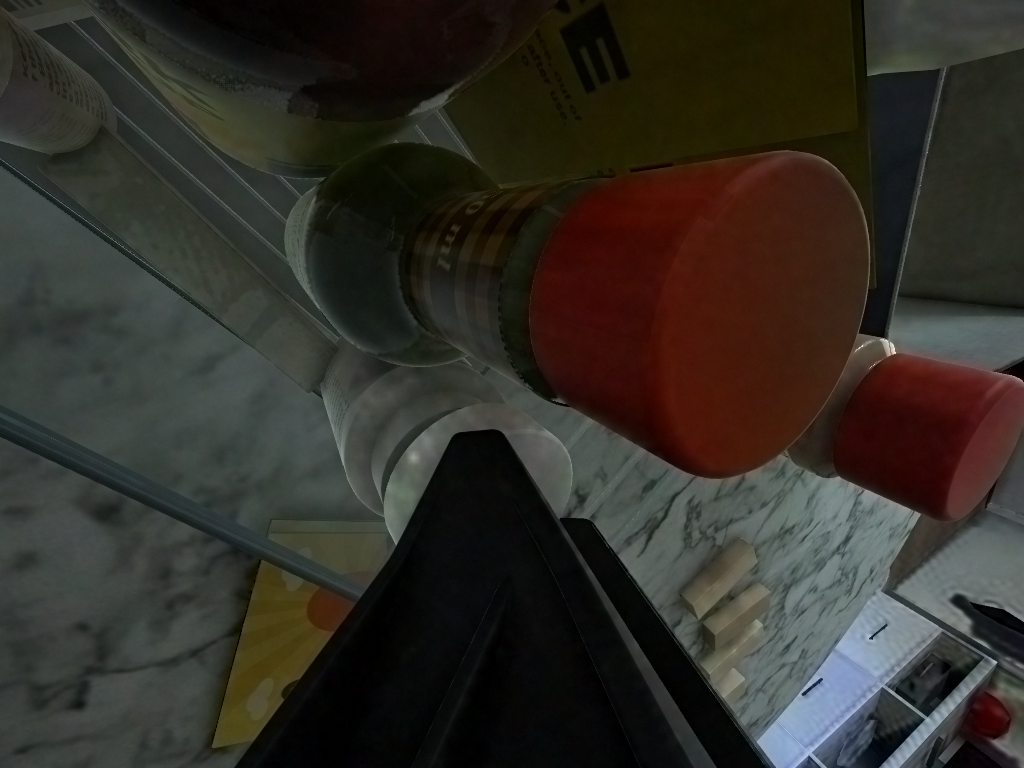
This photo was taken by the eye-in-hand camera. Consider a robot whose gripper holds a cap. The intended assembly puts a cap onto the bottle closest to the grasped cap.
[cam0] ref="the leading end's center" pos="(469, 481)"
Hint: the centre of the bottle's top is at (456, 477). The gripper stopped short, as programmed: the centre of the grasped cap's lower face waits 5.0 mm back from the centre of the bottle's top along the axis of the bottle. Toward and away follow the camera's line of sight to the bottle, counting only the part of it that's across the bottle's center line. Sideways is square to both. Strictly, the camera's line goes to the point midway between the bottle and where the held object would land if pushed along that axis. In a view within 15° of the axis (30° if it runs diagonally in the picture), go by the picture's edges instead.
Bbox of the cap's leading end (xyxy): [382, 402, 541, 553]
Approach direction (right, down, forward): [-0.45, -0.30, 0.84]
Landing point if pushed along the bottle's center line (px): (462, 472)

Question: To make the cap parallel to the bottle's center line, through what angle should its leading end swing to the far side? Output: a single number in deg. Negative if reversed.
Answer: 9

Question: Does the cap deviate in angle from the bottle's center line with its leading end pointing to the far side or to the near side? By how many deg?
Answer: 9° to the near side
